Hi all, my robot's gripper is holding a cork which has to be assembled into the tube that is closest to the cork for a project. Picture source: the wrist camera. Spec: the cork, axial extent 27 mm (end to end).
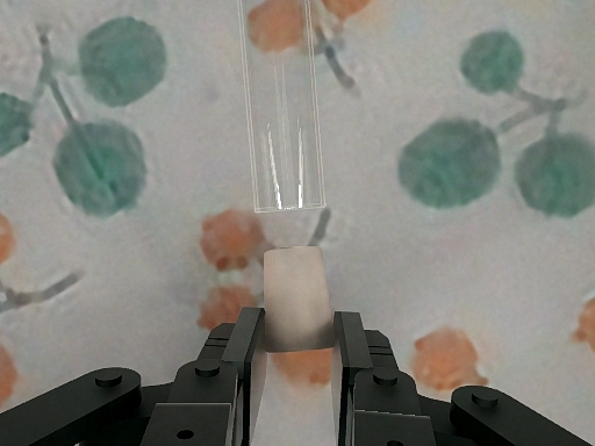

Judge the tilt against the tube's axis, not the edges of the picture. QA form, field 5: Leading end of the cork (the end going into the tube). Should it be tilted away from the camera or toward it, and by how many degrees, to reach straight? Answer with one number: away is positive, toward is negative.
-11.0°
